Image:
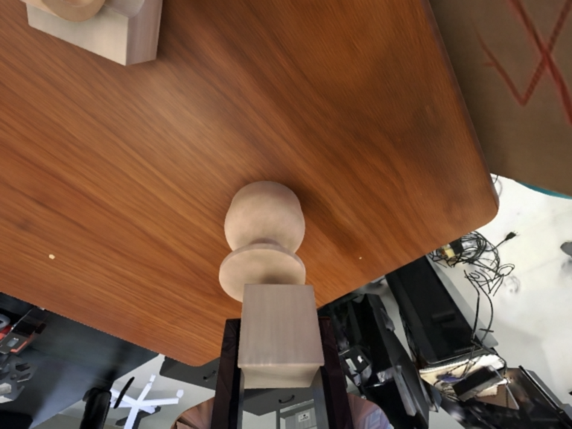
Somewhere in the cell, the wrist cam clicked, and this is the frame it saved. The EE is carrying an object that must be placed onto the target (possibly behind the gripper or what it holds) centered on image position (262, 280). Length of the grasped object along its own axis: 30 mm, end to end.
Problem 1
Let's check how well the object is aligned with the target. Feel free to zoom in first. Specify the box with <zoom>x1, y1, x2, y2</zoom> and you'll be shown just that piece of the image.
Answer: <zoom>190, 240, 370, 420</zoom>
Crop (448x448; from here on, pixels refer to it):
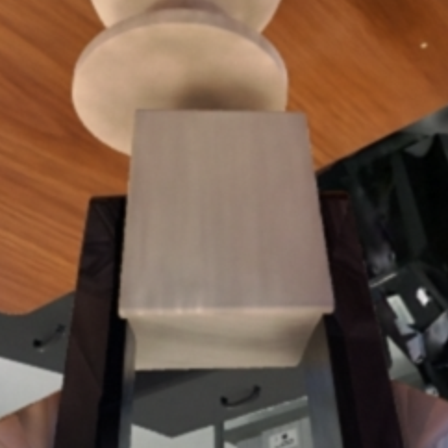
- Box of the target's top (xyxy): [70, 23, 287, 164]
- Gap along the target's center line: 9.4 mm

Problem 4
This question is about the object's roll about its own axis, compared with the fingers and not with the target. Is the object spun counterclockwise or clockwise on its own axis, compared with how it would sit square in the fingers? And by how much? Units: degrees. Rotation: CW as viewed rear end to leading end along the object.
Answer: Clockwise, 3 degrees
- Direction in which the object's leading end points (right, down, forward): [-0.04, -0.68, 0.73]
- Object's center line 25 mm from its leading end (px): [215, 308]
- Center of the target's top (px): [180, 101]
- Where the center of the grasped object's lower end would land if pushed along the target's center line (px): [213, 108]

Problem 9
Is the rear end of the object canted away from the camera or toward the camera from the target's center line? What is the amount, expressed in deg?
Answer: Away, 7 degrees

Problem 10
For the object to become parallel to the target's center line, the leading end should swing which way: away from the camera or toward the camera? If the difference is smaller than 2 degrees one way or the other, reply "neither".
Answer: Away

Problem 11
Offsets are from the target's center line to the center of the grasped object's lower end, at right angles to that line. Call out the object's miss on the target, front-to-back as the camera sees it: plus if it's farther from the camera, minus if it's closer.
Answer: +2.1 mm
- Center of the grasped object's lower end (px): [214, 151]
